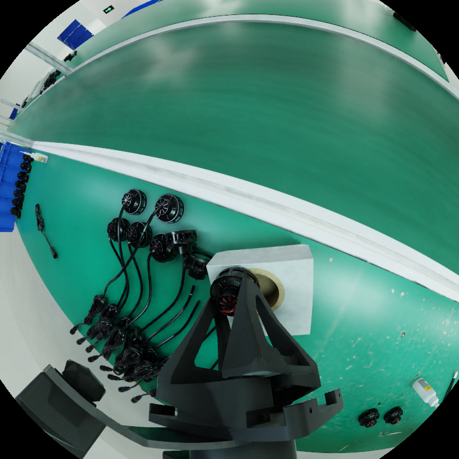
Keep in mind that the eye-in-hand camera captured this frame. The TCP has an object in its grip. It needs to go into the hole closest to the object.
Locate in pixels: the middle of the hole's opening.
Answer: [255, 293]
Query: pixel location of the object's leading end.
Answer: [237, 286]
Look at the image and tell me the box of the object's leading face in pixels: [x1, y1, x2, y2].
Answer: [215, 266, 260, 304]
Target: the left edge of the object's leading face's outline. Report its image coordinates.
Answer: [215, 279]
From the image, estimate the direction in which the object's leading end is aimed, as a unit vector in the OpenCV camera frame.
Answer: [0.24, -0.30, 0.92]
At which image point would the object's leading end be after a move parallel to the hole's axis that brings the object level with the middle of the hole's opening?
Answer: [237, 285]
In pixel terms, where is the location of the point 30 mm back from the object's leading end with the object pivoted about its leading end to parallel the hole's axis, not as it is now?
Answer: [227, 308]
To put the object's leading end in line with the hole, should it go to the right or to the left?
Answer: right
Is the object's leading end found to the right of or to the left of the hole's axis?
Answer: left
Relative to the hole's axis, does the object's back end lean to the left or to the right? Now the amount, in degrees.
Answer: right, 1°
